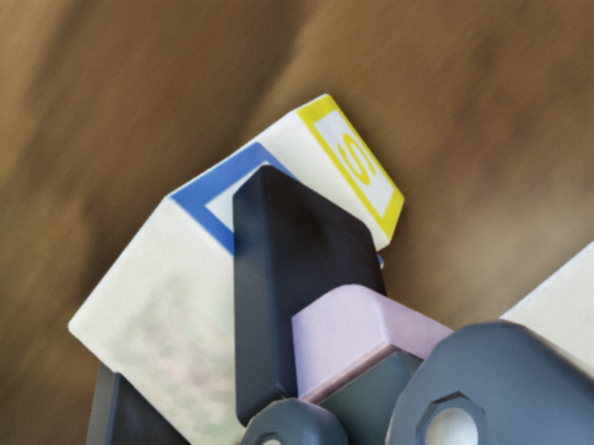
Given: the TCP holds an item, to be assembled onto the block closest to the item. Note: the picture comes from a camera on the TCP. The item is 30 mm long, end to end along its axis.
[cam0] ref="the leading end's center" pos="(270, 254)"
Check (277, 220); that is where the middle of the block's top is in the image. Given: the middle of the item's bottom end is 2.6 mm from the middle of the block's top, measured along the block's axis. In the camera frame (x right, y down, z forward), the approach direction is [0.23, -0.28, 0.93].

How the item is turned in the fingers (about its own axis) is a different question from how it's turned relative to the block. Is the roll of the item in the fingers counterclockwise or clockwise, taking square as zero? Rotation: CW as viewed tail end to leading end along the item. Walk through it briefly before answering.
Across its leading end, its midline runs from (208, 195) to (331, 312)
Square in the fingers, that would run from (211, 192) to (327, 315)
So it's rolled about 4° counterclockwise
Answer: counterclockwise

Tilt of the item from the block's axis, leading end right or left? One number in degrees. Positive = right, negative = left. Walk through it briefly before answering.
Leading end at (270, 254)
30 mm back along its center line: (191, 342)
If it were straight, that would be at (208, 326)
The difference has a component of 18.9 px left
At about 7.0 px/mm, that's 18.9 / 7.0 = 2.7 mm
Its tail end leans asin(2.7 / 30) = 5° that way, so its leading end points right
Answer: +5

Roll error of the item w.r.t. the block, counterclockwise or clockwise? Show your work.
Across its leading end, its midline runs from (208, 195) to (331, 312)
Matched to the block, that would run from (218, 186) to (320, 319)
So it's rolled about 11° counterclockwise
Answer: counterclockwise

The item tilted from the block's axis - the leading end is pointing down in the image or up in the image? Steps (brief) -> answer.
Leading end at (270, 254)
30 mm back along its center line: (191, 342)
If it were straight, that would be at (208, 326)
The difference has a component of 18.4 px down in the image
At about 6.73 px/mm, that's 18.4 / 6.73 = 2.7 mm
Its tail end leans asin(2.7 / 30) = 5° that way, so its leading end points up in the image
Answer: up

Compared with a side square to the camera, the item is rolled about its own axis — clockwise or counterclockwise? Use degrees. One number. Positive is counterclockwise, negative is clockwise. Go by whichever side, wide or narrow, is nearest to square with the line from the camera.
-2

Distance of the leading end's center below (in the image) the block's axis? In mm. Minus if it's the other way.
+5.5

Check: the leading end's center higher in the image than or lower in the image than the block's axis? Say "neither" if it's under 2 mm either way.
lower
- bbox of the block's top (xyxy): [170, 104, 392, 323]
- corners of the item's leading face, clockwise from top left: (257, 136), (388, 261), (281, 356), (165, 247)
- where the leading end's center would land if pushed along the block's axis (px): (274, 249)
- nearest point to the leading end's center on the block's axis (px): (273, 224)
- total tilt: 7°
